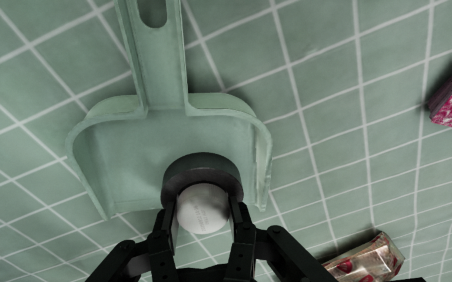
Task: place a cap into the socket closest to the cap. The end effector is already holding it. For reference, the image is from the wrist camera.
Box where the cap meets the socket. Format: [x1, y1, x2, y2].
[140, 150, 240, 250]
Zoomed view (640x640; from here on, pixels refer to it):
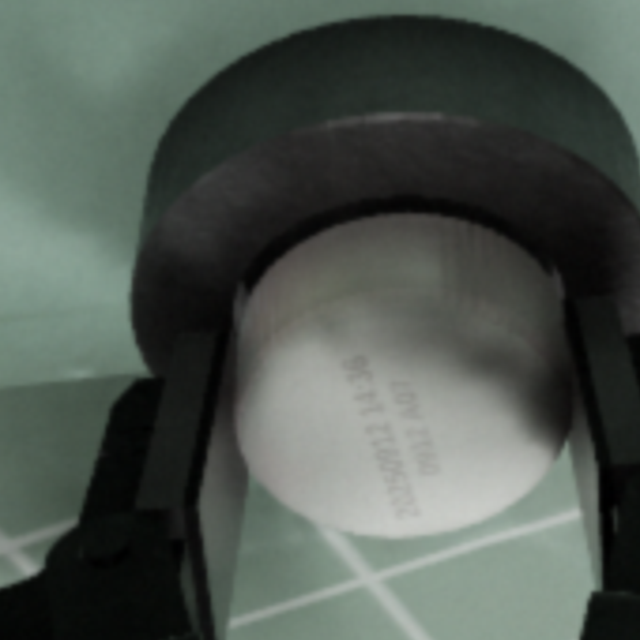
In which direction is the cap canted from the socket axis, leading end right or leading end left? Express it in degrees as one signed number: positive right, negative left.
0
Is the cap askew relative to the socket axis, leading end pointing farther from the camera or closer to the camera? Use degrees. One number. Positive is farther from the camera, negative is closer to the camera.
+5
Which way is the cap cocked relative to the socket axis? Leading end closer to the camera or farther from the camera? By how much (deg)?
5° farther
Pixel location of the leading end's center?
(404, 335)
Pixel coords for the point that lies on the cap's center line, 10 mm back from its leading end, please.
(405, 393)
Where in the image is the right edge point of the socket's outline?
(564, 306)
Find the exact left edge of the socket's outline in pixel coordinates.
(234, 322)
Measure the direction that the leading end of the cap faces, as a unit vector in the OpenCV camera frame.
[-0.09, -0.51, 0.86]
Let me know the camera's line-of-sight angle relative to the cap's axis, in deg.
44
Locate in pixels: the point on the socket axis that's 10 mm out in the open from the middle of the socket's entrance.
(402, 375)
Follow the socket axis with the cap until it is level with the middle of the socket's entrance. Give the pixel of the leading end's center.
(403, 314)
